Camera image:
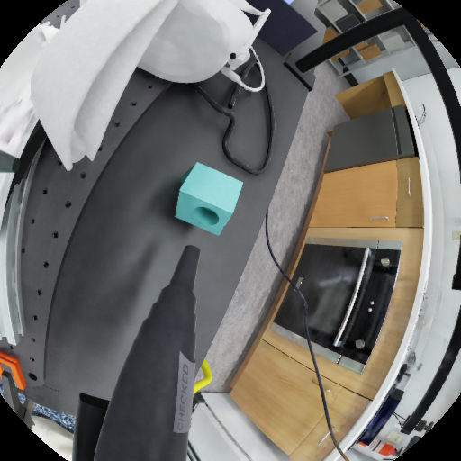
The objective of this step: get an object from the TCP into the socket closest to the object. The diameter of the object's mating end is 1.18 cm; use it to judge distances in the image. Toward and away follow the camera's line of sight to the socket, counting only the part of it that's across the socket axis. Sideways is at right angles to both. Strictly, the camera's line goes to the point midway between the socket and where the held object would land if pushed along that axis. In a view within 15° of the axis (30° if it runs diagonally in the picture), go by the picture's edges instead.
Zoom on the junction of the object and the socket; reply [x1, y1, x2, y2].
[160, 190, 290, 320]
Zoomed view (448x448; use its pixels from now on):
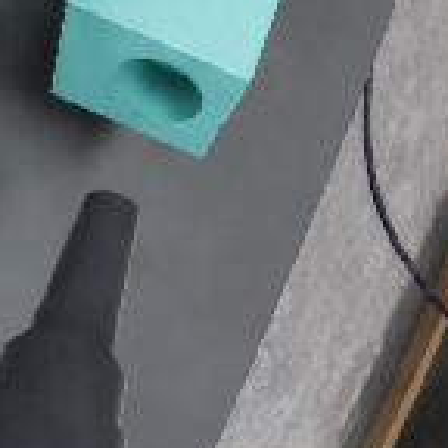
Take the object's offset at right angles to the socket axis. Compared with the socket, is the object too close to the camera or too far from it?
Too far
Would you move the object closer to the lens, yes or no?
Yes
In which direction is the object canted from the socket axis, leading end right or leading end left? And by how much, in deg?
Left, 5 deg
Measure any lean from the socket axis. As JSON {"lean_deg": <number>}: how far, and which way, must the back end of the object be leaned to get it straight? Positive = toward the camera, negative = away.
{"lean_deg": -6}
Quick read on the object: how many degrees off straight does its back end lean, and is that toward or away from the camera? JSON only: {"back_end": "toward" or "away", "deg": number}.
{"back_end": "toward", "deg": 6}
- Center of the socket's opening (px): (158, 91)
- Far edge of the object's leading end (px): (105, 220)
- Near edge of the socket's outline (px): (169, 64)
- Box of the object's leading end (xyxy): [83, 189, 139, 223]
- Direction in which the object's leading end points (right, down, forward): [0.14, -0.77, 0.62]
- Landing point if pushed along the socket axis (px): (155, 103)
